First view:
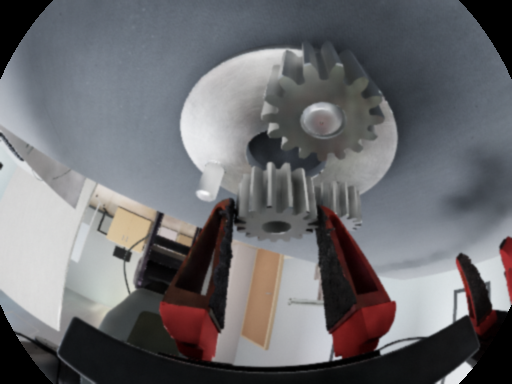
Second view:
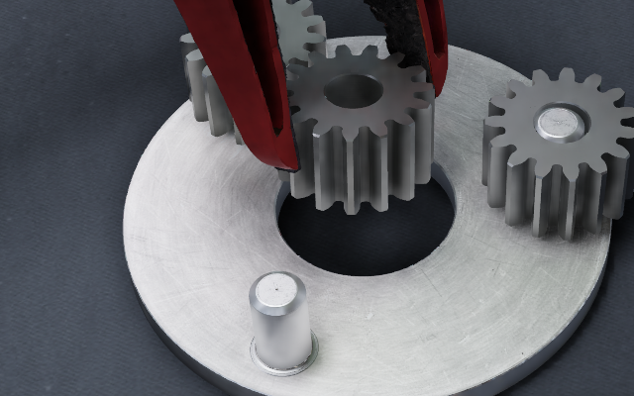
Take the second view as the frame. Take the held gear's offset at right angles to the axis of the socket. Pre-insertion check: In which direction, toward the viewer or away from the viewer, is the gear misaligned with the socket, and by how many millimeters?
Toward the viewer, 3.2 mm
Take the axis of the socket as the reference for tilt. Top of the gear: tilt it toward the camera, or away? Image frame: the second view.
Toward
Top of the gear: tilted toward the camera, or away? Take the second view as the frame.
Away
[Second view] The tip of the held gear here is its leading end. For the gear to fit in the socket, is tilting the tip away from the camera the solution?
Yes
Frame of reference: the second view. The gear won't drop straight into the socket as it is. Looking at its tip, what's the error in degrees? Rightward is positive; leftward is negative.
-2°
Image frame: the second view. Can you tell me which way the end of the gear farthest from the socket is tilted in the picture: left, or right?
Right
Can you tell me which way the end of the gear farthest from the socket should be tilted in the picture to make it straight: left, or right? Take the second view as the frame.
Left
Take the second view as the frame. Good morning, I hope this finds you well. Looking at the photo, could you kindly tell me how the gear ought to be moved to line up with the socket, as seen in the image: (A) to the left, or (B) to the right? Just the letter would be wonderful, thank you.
B
